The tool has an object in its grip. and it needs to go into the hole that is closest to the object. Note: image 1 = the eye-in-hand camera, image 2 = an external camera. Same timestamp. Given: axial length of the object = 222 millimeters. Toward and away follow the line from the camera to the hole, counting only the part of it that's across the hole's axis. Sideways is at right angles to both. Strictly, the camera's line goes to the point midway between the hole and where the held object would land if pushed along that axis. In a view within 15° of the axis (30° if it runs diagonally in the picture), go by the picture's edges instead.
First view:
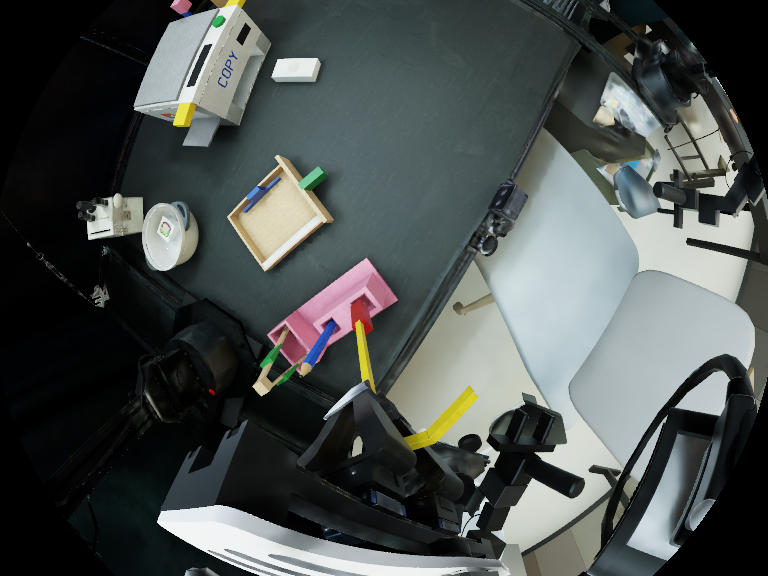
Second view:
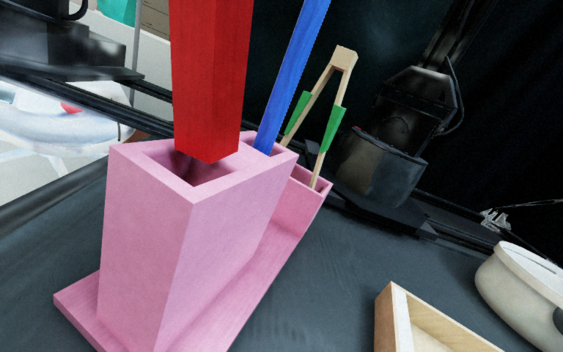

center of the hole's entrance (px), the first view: [362, 305]
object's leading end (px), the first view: [359, 307]
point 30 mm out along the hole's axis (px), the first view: [359, 314]
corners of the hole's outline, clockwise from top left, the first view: [350, 303], [364, 293], [375, 307], [361, 317]
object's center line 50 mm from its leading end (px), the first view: [362, 324]
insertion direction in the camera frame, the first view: [0.06, -0.25, 0.97]
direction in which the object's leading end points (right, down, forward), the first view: [-0.14, -0.28, 0.95]
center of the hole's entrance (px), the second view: [194, 161]
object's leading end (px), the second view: [207, 150]
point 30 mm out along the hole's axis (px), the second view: [216, 72]
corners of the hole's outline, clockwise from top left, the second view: [142, 151], [194, 143], [237, 169], [193, 185]
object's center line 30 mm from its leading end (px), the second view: [211, 53]
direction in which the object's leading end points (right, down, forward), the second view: [-0.19, 0.86, 0.47]
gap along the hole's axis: 5 mm
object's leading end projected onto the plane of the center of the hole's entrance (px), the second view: [204, 162]
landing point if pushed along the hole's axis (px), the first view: [359, 305]
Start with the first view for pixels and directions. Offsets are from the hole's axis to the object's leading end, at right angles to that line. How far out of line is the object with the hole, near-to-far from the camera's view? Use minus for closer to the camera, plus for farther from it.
+2 mm
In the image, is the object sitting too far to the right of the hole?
No
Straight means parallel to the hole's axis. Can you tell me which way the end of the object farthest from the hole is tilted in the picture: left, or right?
Right
